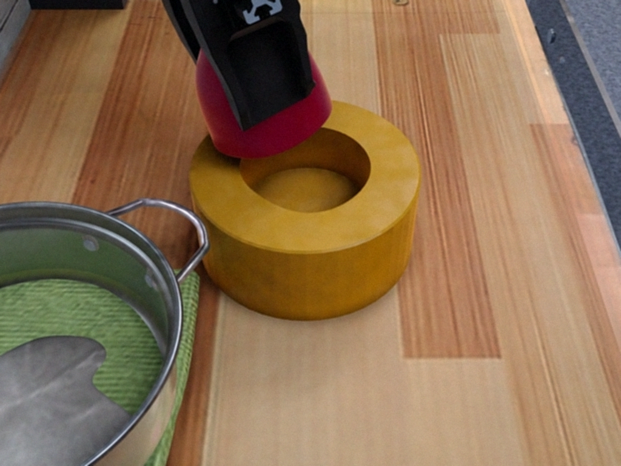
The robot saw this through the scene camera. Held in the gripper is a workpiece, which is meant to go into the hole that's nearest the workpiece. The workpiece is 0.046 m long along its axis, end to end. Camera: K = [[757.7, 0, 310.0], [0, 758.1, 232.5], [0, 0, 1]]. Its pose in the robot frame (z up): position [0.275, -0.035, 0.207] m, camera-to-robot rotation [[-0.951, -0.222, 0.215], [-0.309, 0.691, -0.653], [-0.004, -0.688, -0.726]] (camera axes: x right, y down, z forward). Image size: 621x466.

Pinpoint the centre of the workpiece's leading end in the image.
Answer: (272, 124)

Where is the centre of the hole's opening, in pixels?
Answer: (305, 166)

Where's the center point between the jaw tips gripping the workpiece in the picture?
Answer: (256, 89)

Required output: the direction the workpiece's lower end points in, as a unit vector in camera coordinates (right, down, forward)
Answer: [0.31, 0.76, 0.57]

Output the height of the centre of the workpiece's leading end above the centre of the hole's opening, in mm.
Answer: 7.5

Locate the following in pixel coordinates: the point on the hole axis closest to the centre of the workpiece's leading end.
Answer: (304, 149)

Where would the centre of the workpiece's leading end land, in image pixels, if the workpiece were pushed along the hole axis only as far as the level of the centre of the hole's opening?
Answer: (273, 142)

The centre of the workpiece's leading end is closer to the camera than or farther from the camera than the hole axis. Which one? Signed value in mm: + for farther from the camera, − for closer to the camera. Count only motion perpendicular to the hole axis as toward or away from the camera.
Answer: 13.0

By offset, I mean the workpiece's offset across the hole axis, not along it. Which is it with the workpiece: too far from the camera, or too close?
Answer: Too far from the camera, 13.0 mm.

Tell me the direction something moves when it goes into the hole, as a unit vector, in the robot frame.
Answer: [0.00, 0.00, -1.00]

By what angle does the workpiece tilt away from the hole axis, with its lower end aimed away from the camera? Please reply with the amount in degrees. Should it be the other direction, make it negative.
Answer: -10.7

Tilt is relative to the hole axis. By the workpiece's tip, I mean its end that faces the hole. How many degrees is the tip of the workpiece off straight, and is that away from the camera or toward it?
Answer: 10.7°, toward the camera

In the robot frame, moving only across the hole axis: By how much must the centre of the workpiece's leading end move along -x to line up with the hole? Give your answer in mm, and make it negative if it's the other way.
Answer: 14.2

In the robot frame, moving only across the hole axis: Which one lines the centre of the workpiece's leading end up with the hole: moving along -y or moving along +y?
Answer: +y

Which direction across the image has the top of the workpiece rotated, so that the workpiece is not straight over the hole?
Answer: Left

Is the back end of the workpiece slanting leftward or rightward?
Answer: It slants leftward.

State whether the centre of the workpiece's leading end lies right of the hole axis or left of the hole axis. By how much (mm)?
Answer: 10.3 mm left

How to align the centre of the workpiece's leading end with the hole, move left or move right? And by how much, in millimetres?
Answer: 10.3 mm right

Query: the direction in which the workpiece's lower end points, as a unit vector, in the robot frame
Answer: [-0.35, 0.06, -0.94]

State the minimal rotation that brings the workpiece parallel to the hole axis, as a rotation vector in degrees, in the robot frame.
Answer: [-4, -20, 0]
